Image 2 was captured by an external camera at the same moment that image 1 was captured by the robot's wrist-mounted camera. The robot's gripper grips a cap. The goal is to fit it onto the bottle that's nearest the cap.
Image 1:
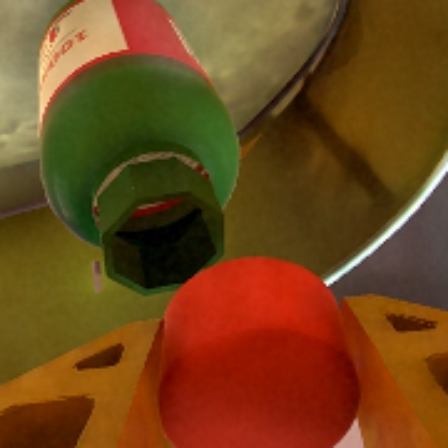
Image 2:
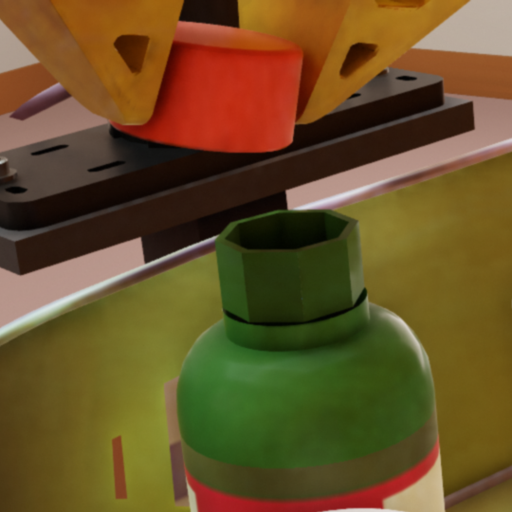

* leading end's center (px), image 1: [251, 327]
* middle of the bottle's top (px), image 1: [165, 246]
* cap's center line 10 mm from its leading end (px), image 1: [257, 381]
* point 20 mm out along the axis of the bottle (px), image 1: [190, 336]
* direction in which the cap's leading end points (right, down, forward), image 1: [-0.06, -0.39, 0.92]
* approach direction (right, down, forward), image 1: [-0.28, -0.42, 0.86]
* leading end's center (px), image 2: [200, 132]
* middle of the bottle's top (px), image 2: [287, 229]
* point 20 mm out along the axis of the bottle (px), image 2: [273, 102]
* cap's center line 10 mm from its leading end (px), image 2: [208, 66]
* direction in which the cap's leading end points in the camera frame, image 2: [-0.13, 0.96, 0.25]
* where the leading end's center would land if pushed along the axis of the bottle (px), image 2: [214, 239]
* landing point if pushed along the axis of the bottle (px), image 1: [223, 256]
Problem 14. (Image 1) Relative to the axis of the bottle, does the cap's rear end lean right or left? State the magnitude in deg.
12 deg left
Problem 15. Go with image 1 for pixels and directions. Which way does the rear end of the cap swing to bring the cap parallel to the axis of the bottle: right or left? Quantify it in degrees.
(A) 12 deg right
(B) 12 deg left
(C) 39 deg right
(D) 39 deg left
A
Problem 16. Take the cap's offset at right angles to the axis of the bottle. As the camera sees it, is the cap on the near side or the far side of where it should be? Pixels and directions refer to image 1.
the far side
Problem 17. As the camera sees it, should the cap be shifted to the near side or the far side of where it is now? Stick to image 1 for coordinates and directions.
the near side
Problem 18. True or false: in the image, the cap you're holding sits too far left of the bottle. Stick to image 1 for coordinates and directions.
False
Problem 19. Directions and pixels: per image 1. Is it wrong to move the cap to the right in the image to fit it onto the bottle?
Yes
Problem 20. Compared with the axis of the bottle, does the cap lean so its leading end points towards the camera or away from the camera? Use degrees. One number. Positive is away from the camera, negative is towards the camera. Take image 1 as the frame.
+6
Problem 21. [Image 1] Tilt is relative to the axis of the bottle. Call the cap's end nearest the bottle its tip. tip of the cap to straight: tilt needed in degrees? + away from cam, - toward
-6°
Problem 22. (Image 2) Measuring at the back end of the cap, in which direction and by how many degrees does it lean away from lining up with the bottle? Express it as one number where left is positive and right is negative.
-13°
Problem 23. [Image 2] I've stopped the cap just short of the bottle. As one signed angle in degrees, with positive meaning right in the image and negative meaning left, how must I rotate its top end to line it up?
-13°
